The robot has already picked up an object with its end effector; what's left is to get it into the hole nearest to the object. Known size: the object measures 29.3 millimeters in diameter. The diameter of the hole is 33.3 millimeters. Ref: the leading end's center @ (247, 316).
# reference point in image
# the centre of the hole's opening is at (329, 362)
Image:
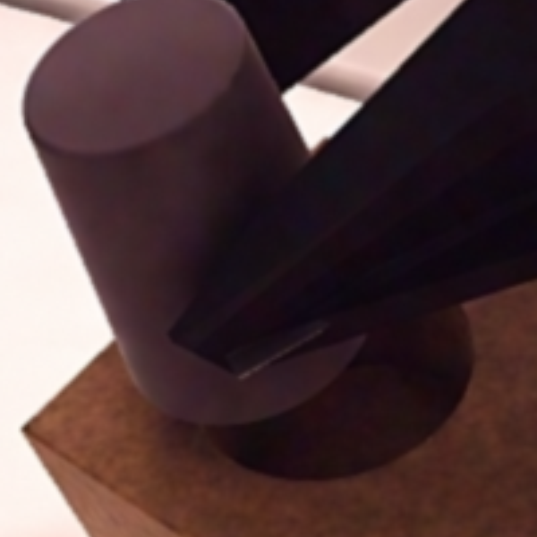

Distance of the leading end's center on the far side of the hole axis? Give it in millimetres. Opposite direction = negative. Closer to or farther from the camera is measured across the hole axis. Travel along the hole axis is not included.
+3

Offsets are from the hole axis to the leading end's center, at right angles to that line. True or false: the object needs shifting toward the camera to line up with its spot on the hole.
True

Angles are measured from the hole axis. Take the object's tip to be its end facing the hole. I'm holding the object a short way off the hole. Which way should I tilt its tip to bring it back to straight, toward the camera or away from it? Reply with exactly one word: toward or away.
toward

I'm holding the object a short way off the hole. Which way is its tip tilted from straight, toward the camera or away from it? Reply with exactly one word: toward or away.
away
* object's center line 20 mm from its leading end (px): (186, 188)
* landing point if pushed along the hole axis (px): (262, 361)
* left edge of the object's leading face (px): (126, 362)

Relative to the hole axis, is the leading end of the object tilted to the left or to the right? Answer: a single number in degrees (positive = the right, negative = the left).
+4

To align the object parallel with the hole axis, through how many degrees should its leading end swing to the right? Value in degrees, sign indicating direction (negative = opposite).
-4
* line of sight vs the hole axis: 42°
